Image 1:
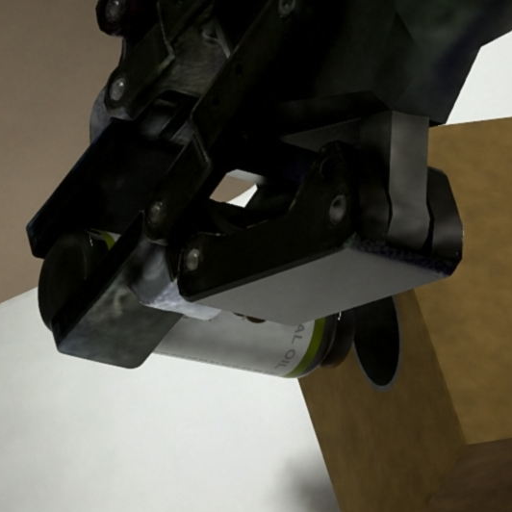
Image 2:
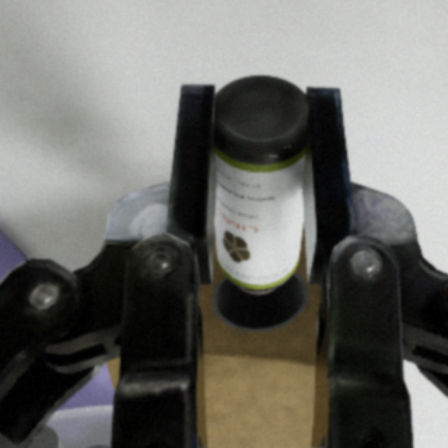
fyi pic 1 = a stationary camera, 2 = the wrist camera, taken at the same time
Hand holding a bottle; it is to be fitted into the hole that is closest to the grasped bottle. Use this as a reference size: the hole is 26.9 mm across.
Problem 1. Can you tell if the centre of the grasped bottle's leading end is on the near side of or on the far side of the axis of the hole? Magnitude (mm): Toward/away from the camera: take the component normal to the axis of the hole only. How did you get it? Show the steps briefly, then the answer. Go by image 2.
Image 2: leading end at (257,270), hole at (260,295)
Image 1: leading end at (334,333), hole at (374,325)
Let g be the gap along the axis, d the offset away from image 2's camera, and s the offset to the right in image 2
s ≈ 0.1 mm
In image 2 it looks 7.3 mm out along the axis: 0.73 g + 0.68 d = 7.3
In image 1 it looks 0.3 mm across the axis (down is positive): 0.67 d - 0.74 s = 0.3
Solving: g = 9.5 mm, d = 0.6 mm
Answer: Far side, 0.6 mm
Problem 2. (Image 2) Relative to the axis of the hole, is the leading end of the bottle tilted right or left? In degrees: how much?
Left, 4°
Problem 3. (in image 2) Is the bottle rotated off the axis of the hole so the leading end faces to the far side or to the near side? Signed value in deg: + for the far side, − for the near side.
20
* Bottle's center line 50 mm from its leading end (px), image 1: (143,295)
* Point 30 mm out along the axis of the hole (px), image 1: (249,343)
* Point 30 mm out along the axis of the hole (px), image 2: (251,216)
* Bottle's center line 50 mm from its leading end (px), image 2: (259,166)
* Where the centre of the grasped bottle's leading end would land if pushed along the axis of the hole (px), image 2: (260,294)
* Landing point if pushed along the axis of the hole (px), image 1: (373,327)
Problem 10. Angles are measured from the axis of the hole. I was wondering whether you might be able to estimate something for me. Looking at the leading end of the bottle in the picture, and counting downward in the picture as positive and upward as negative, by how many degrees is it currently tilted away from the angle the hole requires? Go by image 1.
+16°
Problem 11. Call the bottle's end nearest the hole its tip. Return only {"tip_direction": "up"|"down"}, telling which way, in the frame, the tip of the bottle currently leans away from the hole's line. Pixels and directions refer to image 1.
{"tip_direction": "down"}
